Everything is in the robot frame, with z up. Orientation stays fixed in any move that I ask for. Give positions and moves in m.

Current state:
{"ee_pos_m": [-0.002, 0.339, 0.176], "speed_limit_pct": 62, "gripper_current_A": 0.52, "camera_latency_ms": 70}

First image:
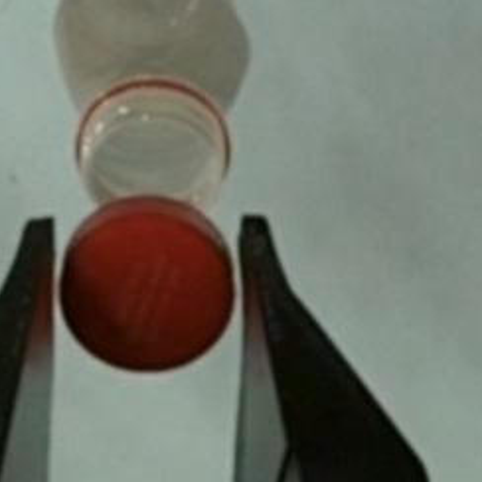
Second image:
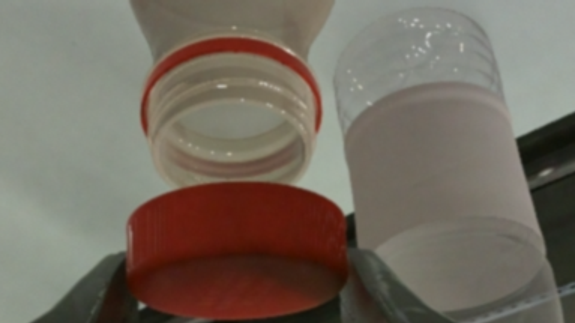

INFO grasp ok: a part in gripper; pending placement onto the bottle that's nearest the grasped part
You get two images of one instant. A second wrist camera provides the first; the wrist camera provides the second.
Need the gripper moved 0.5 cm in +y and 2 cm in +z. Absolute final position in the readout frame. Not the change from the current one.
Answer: [-0.002, 0.344, 0.196]
